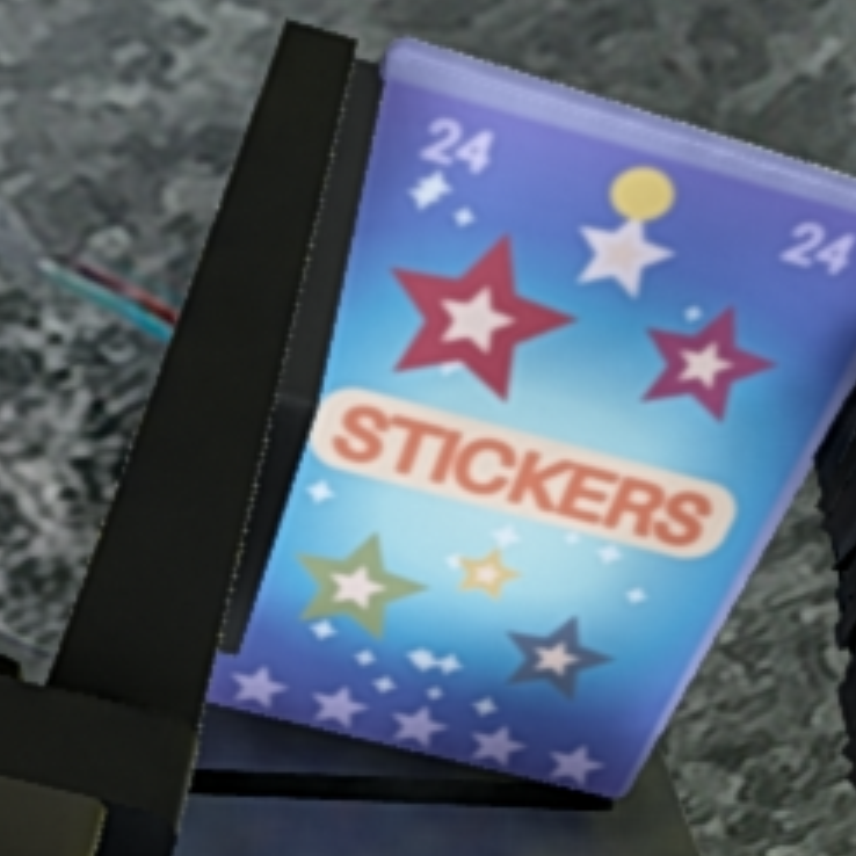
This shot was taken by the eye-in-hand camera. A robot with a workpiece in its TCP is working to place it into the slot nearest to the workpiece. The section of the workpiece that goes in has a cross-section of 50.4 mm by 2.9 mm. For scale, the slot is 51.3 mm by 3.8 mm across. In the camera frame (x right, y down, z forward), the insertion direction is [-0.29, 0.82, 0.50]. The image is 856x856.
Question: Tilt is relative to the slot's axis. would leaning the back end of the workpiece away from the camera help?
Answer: yes

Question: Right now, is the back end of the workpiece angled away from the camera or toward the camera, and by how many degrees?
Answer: Toward the camera, 5 degrees

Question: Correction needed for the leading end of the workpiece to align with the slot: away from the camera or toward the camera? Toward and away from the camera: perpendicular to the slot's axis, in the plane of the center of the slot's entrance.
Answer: Toward

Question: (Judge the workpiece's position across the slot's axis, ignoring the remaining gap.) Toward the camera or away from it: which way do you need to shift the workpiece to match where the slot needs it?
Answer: Toward

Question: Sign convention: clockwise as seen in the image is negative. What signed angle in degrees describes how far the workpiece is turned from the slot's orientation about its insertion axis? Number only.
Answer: -15

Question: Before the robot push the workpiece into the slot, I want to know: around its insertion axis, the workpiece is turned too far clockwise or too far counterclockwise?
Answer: Too far clockwise

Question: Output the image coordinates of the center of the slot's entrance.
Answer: [399, 790]

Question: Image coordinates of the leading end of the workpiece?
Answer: [412, 746]

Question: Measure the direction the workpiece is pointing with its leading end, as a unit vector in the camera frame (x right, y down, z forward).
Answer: [-0.28, 0.77, 0.58]

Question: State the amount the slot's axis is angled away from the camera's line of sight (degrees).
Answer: 45

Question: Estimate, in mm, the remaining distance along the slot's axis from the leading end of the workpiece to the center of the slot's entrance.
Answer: 2 mm

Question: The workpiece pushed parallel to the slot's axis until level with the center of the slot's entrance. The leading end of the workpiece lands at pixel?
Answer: [408, 756]

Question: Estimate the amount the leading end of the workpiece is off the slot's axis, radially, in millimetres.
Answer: 5
